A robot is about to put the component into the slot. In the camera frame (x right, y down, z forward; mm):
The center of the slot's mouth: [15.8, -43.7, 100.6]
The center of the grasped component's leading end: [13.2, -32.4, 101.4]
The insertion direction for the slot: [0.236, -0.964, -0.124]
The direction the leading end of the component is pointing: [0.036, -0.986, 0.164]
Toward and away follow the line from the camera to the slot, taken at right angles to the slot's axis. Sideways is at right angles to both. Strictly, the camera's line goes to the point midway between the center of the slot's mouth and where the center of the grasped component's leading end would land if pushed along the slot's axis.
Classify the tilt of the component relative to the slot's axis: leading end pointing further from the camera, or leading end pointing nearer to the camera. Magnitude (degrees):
further, 16 deg
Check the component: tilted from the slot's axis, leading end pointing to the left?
yes
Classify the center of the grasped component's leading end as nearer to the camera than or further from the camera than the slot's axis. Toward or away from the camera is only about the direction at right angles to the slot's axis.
nearer
